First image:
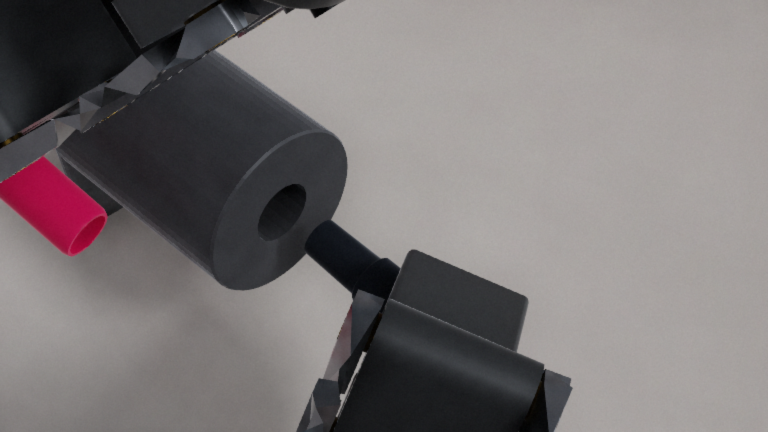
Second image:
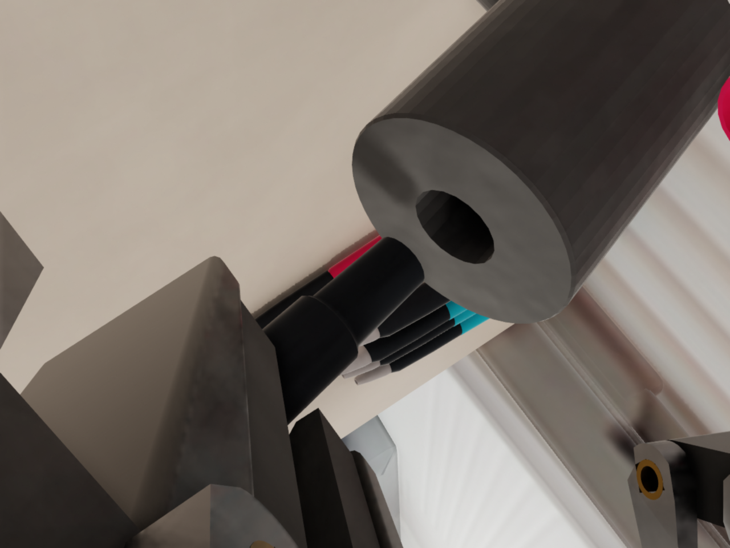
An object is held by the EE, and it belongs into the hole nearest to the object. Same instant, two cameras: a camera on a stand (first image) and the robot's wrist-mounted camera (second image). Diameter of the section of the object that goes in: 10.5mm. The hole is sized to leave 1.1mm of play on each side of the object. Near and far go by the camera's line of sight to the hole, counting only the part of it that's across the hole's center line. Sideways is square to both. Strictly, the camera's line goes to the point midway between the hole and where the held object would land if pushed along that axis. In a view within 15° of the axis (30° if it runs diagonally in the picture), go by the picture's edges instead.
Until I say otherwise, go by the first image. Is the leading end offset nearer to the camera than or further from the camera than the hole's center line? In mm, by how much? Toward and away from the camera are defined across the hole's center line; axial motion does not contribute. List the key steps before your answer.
The first image: leading end at [319, 237], hole at [282, 212]
The second image: leading end at [401, 261], hole at [454, 227]
Let g be the gap along the axis, d the offset away from the first image's camera, and s the offset downward in the first image
s ≈ -0.5 mm
In the first image it looks 8.4 mm out along the axis: 0.86 g + 0.51 d = 8.4
In the second image it looks -2.2 mm across the axis (right is positive): -0.88 d - 0.48 s = -2.2
Solving: g = 8.1 mm, d = 2.8 mm
So: further, 2.8 mm
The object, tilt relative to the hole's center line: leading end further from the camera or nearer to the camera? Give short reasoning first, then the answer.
If it were straight, the object would be seen about 61° from end-on
It's seen about 65° from end-on
Its rear end leans 65 - 61 = 4° further from the camera, so its leading end points nearer to the camera
So: nearer
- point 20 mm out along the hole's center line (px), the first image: [356, 268]
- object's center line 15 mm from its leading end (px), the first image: [375, 283]
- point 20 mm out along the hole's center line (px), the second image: [361, 330]
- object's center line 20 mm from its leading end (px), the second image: [293, 359]
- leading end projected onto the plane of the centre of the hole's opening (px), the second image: [437, 222]
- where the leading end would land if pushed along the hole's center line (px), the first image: [289, 214]
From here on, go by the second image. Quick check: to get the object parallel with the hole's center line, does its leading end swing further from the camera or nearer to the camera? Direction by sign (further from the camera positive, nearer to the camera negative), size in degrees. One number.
0
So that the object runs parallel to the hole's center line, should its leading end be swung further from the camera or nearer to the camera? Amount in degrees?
0 degrees
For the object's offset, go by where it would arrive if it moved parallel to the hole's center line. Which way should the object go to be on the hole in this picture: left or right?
right
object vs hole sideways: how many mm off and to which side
2.2 mm, left
